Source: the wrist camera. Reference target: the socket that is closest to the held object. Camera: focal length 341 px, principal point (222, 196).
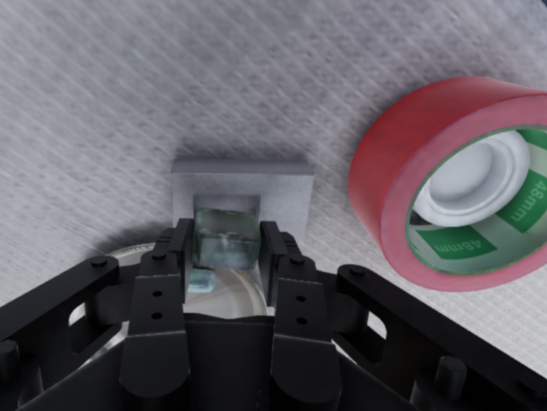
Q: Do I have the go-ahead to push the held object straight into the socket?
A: No. Turn the held object 7 degrees anticlockwise, as seen from its tail end. Then push it straight in.
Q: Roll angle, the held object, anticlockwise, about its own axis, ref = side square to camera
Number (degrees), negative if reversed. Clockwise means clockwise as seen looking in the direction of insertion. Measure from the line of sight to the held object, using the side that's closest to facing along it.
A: -9
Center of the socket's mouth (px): (225, 213)
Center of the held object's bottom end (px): (225, 224)
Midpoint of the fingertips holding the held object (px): (226, 244)
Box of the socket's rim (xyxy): [191, 193, 261, 232]
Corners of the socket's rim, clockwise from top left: (191, 193), (261, 194), (258, 232), (192, 232)
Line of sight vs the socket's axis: 31 degrees
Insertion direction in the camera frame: [-0.01, -0.47, 0.88]
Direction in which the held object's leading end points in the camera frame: [0.00, -0.47, 0.88]
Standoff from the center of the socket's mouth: 10.3 mm
